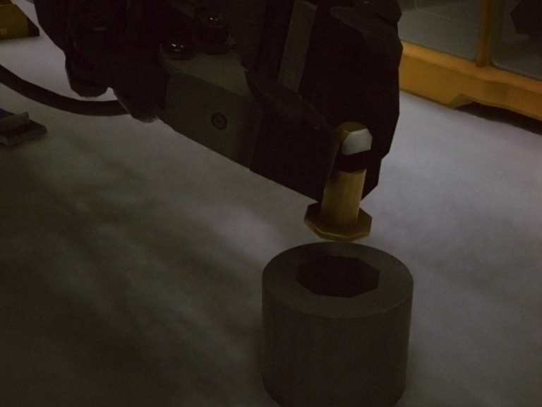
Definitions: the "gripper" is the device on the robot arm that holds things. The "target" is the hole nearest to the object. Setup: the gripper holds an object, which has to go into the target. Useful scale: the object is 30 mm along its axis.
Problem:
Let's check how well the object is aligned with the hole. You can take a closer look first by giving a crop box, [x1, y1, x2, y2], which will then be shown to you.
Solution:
[200, 50, 520, 370]
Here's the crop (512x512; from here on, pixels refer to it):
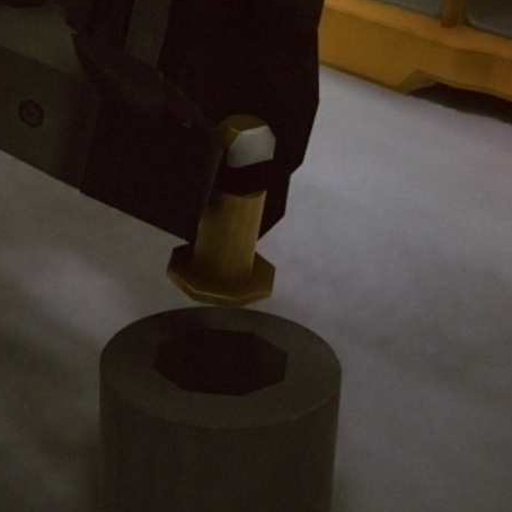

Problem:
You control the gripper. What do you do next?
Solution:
Tilt the object's back end 6° left and 6° away from the camera, pivoting on its leading end. Shift the object 4.9 mm toward the camera. Then slide it straight in.
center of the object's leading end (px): (220, 278)
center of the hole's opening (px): (220, 360)
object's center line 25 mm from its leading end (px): (242, 148)
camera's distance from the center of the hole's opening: 24.6 cm
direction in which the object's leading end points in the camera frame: [-0.11, 0.85, 0.52]
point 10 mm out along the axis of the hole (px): (222, 308)
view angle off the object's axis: 58°
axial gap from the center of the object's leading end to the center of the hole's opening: 13.3 mm
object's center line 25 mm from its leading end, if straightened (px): (225, 140)
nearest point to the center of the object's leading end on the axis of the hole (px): (223, 291)
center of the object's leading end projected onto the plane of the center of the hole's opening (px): (217, 346)
